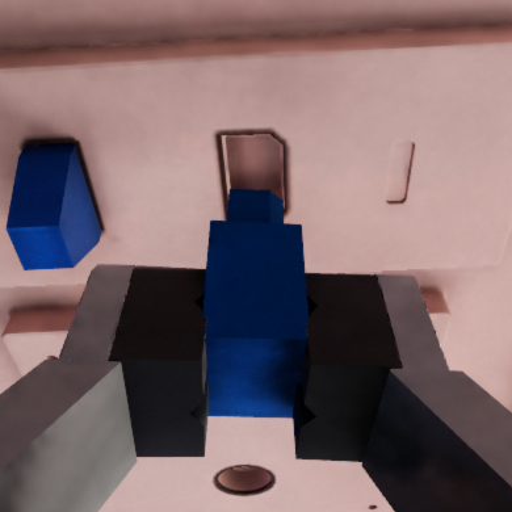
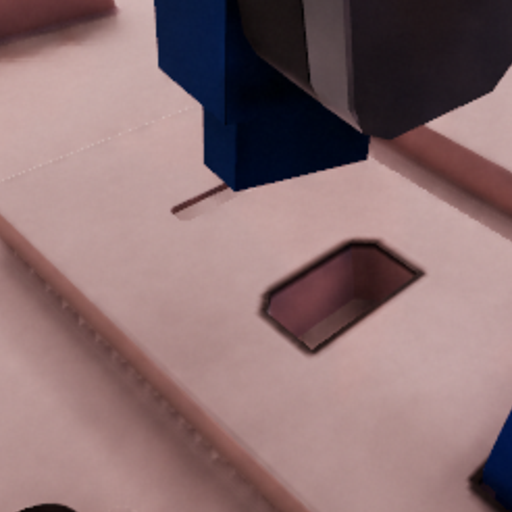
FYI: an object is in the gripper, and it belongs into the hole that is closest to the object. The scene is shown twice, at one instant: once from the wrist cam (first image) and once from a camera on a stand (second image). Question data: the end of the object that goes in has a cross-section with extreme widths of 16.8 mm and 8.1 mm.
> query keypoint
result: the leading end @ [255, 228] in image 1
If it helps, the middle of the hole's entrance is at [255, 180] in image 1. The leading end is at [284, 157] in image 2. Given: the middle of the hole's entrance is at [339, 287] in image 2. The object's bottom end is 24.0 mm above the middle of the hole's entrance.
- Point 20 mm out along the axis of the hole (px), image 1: [257, 245]
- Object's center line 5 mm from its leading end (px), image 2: [288, 113]

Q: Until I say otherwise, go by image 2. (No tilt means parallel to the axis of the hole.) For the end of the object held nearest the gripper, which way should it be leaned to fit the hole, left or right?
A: left

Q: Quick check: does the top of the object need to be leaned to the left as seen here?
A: Yes.
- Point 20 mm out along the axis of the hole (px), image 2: [332, 164]

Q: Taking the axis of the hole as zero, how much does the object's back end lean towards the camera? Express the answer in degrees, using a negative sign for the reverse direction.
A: -4.5

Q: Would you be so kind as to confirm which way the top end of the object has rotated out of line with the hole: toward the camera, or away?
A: Away

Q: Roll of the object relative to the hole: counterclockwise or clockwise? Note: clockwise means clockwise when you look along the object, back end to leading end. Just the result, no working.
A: Clockwise

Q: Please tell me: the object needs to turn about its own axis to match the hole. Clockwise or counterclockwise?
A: Counterclockwise

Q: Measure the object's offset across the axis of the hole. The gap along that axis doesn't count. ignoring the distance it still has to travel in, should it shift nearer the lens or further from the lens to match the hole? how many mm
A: further from the lens, 4.2 mm

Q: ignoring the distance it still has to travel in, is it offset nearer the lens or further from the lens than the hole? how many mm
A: nearer the lens, 4.2 mm
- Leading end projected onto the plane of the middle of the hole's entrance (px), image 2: [302, 311]
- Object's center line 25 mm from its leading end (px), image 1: [252, 378]
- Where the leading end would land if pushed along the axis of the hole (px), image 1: [252, 150]
